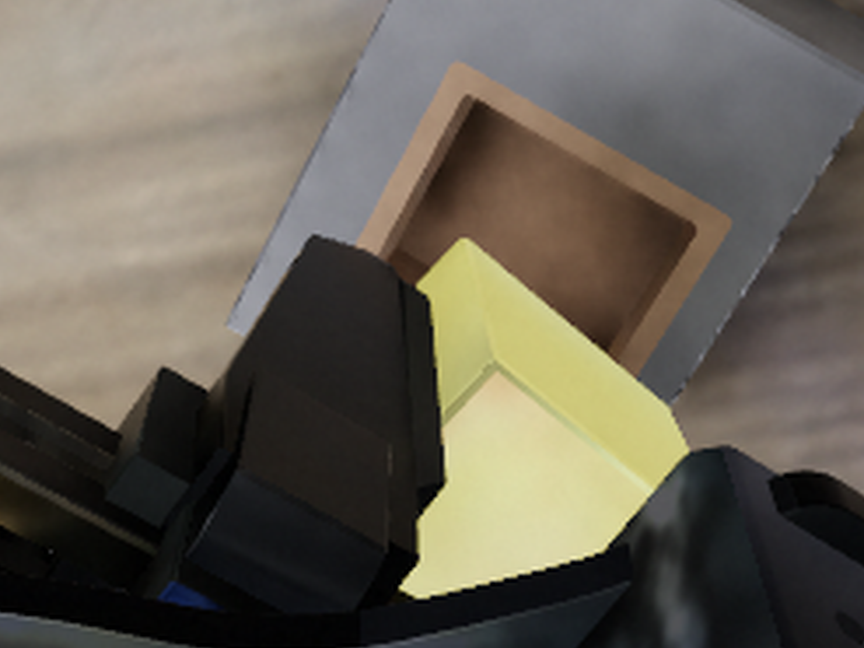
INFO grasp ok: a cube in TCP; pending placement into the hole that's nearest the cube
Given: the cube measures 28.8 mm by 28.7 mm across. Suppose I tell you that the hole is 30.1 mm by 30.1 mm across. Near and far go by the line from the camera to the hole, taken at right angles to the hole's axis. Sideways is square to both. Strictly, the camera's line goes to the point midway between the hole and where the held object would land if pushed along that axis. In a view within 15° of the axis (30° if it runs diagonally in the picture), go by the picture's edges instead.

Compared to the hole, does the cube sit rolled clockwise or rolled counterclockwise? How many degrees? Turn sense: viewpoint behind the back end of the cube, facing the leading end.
15 degrees clockwise
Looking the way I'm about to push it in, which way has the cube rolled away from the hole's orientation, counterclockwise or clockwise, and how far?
Clockwise, 15°.
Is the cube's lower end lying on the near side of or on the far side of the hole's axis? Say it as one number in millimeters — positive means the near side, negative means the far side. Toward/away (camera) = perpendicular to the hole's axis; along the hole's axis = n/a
-5.1
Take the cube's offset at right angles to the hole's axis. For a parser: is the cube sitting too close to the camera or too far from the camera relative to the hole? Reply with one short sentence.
It is too far from the camera.
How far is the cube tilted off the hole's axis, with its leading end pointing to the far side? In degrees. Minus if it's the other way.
11
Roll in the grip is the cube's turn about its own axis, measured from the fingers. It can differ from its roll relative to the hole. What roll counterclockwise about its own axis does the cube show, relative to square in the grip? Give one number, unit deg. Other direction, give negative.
-8
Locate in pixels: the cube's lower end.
[471, 425]
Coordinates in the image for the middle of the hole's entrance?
[520, 266]
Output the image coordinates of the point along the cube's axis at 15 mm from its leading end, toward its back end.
[486, 496]
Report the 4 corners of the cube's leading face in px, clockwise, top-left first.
[462, 232], [672, 408], [480, 606], [266, 443]
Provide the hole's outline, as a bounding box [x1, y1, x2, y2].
[351, 91, 700, 431]
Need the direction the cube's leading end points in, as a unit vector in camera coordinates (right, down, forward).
[-0.12, -0.26, 0.96]
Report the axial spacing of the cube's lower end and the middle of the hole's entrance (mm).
27.4
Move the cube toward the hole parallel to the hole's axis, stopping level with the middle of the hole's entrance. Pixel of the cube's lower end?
[527, 316]
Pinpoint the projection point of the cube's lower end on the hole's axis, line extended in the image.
[463, 369]
